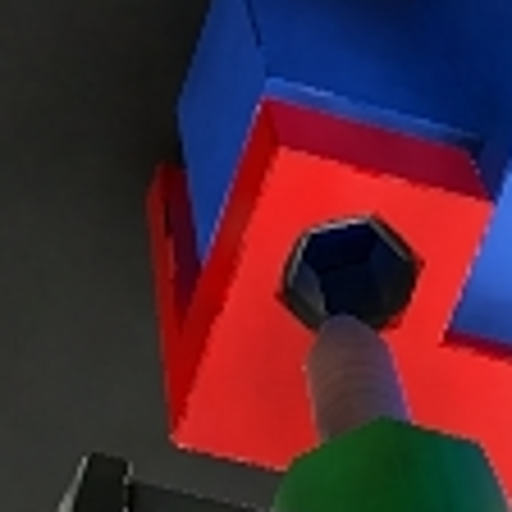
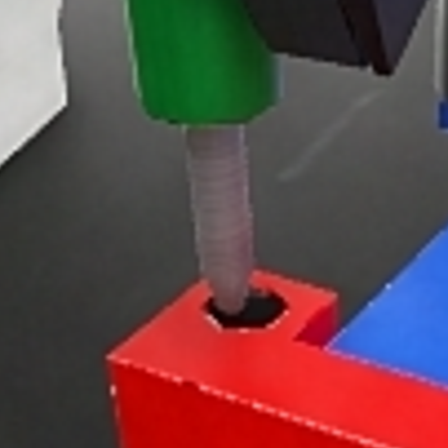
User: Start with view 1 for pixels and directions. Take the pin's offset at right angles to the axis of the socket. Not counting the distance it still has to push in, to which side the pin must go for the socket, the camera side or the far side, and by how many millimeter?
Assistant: To the camera side, 2.9 mm.
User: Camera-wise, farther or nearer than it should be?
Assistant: Farther
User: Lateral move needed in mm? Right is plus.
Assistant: 1.7 mm
